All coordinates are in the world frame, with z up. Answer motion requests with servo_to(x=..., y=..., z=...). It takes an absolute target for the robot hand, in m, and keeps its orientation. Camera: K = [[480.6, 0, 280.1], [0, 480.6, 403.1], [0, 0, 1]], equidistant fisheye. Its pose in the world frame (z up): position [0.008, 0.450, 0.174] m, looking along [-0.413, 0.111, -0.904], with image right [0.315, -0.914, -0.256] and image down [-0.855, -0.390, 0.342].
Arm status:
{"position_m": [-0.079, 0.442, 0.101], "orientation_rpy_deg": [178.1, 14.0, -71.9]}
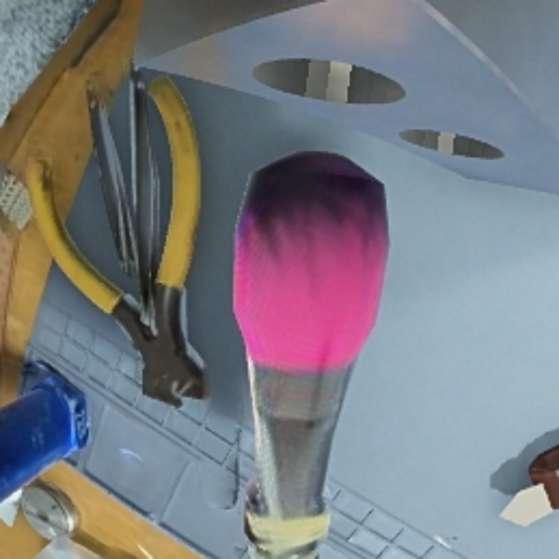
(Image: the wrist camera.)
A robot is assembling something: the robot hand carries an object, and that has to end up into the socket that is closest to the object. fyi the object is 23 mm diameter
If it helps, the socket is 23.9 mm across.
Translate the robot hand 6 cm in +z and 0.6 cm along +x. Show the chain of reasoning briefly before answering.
Now at [-0.079, 0.442, 0.101]
Move by [0.006, 0.000, 0.060]
x: -0.079 + 0.006 = -0.073
y: 0.442 + 0.000 = 0.442
z: 0.101 + 0.060 = 0.161
=> servo_to(x=-0.073, y=0.442, z=0.161)
